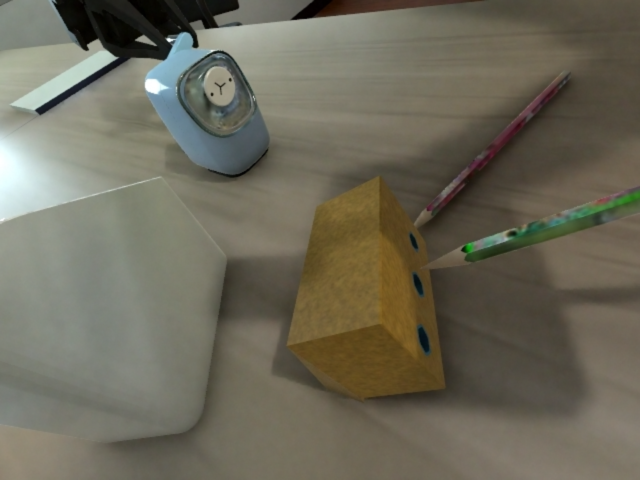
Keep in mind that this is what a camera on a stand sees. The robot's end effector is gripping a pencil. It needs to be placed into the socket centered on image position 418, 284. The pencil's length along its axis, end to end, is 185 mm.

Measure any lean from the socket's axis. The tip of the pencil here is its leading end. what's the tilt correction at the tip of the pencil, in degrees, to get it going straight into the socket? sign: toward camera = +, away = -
+10°
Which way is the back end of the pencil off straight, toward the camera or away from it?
Toward the camera, by 10°.
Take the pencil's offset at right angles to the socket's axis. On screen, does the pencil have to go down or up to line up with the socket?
Down
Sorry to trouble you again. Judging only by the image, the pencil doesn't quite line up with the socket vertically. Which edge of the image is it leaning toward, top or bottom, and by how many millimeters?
Top, 5.5 mm
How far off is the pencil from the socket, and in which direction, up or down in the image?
5.5 mm up
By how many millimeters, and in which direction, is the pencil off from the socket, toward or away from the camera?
7.5 mm toward the camera
